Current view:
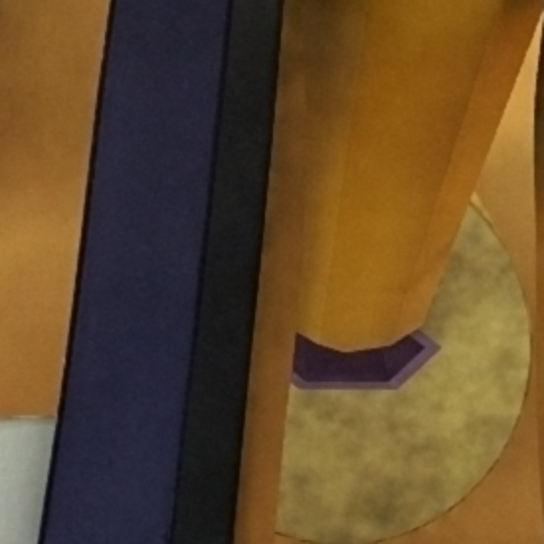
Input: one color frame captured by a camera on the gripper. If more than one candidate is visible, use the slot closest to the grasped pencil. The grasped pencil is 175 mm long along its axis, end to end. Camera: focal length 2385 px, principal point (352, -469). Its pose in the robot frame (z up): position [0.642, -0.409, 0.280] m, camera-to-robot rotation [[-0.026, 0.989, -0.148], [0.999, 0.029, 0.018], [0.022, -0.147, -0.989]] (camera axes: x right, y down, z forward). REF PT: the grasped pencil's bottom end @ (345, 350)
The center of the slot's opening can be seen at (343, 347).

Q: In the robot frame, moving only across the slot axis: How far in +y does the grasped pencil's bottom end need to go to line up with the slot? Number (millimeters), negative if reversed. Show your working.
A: Move right ≈ -0.2 mm, along [-0.03, 1.00, 0.00]
Move down in the image ≈ -0.2 mm, along [1.00, 0.03, 0.00]
y: -0.2 × 1.0 + -0.2 × 0.03 = -0.2 mm
Answer: -0.2

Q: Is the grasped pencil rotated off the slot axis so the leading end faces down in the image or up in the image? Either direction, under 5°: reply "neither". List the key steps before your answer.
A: Leading end at (345, 350)
50 mm back along its center line: (366, 249)
If it were straight, that would be at (358, 486)
The difference has a component of 229.6 px up in the image
At about 14.48 px/mm, that's 229.6 / 14.48 = 15.9 mm
Its back end leans asin(15.9 / 50) = 19° that way, so its leading end points down in the image
Answer: Down

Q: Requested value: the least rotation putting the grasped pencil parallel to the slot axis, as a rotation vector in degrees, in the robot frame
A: [0, 19, 0]

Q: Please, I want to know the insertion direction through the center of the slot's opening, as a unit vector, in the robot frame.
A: [0.00, 0.00, -1.00]

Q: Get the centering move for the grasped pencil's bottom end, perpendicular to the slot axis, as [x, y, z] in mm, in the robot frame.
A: [-0.2, -0.2, 0.0]

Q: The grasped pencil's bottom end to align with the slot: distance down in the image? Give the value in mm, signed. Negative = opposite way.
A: -0.2

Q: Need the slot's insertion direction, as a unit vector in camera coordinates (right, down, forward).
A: [-0.02, 0.15, 0.99]

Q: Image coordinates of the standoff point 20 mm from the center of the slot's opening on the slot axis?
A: (347, 392)

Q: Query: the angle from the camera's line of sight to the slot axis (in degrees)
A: 10

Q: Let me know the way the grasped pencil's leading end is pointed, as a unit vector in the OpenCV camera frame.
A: [-0.03, 0.45, 0.89]

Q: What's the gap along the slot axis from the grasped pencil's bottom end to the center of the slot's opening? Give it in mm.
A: Hard to tell when looking along the axis: about 0 to 12 mm. A side view would settle it.

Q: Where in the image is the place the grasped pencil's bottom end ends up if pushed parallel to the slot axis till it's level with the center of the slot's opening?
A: (345, 349)
